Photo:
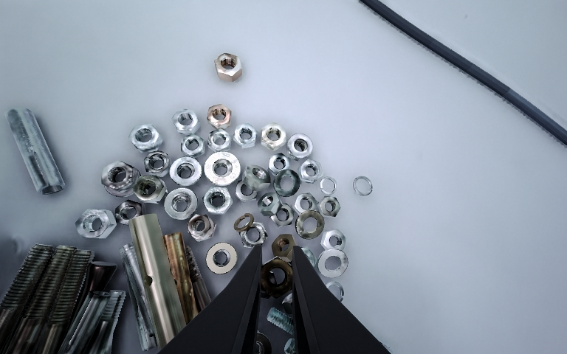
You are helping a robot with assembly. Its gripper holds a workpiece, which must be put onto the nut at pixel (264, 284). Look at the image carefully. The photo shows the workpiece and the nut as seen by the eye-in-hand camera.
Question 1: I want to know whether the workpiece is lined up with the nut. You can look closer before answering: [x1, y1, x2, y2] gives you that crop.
[230, 230, 330, 330]
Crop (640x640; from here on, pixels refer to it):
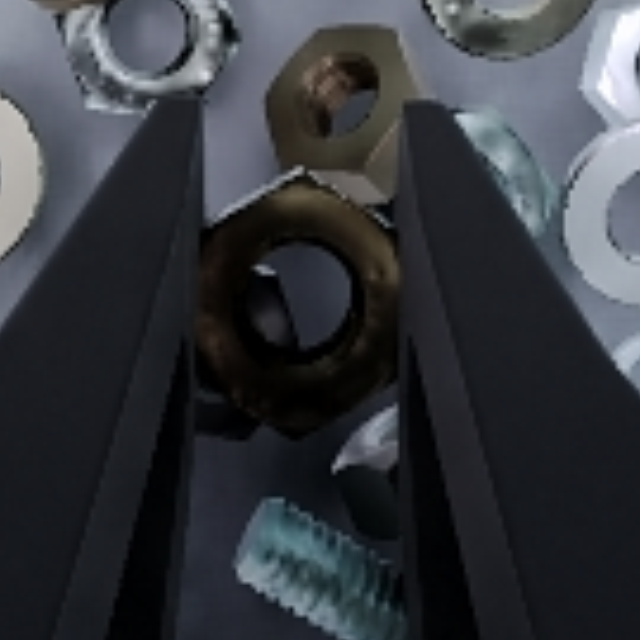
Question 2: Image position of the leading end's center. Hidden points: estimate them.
[297, 289]
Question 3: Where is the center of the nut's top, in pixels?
[219, 351]
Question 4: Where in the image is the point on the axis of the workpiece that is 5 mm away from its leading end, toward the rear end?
[298, 300]
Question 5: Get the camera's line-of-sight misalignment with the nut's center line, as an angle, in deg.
10°
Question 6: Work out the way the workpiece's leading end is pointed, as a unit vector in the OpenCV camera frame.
[-0.04, 0.26, 0.96]
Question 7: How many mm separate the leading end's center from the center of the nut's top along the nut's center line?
Unclear from nearly end-on: roughly 4 to 18 mm. A side view would settle it.
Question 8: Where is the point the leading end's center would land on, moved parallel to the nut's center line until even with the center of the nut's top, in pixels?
[270, 264]
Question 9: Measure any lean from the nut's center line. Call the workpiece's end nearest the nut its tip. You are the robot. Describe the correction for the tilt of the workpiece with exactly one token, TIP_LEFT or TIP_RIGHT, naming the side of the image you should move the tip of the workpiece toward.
TIP_LEFT
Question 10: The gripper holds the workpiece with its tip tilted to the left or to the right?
The tip is tilted to the right.
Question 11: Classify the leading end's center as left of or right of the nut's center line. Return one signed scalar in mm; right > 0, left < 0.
4
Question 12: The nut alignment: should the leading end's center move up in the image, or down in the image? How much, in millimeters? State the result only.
down, 6 mm
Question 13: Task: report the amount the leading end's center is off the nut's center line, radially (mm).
8 mm
